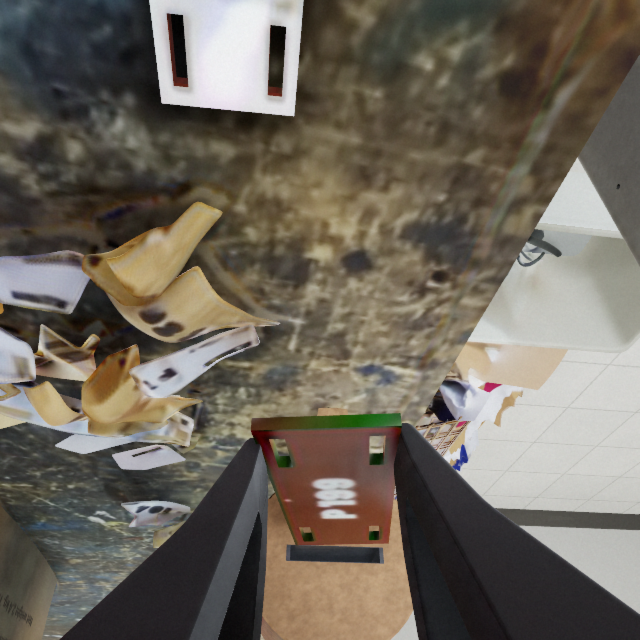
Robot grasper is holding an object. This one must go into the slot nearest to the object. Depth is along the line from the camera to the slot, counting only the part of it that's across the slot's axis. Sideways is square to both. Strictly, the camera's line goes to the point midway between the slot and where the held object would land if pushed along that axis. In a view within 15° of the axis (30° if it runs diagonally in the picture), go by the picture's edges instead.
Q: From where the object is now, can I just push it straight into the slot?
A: No. Tilt the object's rear end 7.5 degrees right and 5.9 degrees away from the camera, pivoting on its leading end. Move the object 2.5 mm away from the camera. Then push it straight in.

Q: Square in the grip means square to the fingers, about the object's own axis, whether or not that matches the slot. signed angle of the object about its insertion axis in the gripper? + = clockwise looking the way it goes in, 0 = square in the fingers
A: +1.8°

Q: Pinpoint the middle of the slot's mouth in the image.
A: (335, 554)

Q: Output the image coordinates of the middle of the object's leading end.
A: (341, 540)

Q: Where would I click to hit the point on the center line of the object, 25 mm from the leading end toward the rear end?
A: (338, 514)

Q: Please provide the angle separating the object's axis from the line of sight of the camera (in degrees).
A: 15.2 degrees

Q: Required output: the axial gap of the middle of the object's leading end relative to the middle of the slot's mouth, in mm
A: 22.4 mm

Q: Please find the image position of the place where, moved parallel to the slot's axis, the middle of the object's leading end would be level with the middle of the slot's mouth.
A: (334, 561)
